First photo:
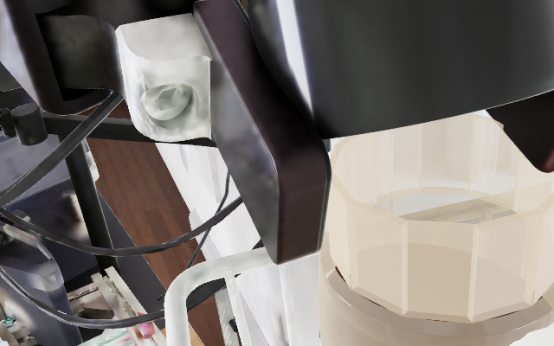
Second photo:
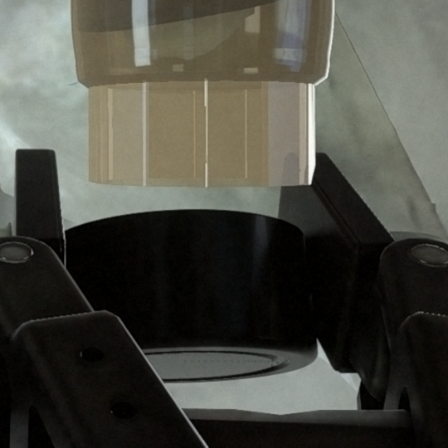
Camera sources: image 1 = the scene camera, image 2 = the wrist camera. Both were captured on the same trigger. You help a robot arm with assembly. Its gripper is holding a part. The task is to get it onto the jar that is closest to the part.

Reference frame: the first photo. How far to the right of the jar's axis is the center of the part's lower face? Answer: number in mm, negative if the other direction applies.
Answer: -3

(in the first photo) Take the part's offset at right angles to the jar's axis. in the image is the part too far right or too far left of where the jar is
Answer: too far left

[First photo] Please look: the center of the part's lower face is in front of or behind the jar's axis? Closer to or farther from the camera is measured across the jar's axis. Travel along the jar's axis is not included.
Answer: in front

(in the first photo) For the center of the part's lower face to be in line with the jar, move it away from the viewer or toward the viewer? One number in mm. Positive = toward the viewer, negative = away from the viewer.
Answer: -3

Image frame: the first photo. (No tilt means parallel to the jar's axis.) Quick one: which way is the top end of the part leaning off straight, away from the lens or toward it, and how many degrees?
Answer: Away from the lens, 19°

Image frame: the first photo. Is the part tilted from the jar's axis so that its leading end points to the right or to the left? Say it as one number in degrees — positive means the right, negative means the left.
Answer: +12

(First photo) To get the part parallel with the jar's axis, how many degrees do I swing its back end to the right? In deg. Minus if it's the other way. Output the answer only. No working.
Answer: +12

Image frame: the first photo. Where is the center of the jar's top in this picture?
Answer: [442, 160]

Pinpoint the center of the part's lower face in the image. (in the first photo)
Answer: [420, 105]

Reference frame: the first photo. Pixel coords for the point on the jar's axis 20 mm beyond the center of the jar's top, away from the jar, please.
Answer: [446, 39]

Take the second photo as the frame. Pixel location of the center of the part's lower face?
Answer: [172, 246]

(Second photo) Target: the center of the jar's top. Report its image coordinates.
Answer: [199, 183]

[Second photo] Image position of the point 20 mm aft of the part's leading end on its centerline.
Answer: [180, 364]

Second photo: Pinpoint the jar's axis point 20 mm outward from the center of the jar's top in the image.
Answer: [198, 299]

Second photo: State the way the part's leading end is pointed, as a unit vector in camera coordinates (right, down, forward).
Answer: [-0.01, -0.93, 0.37]

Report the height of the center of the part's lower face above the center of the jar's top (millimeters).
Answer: 11 mm

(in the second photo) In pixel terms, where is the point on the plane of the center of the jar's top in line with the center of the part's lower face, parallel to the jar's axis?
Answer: [173, 182]

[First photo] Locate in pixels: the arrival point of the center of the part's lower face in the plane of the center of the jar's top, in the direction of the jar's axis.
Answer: [420, 169]
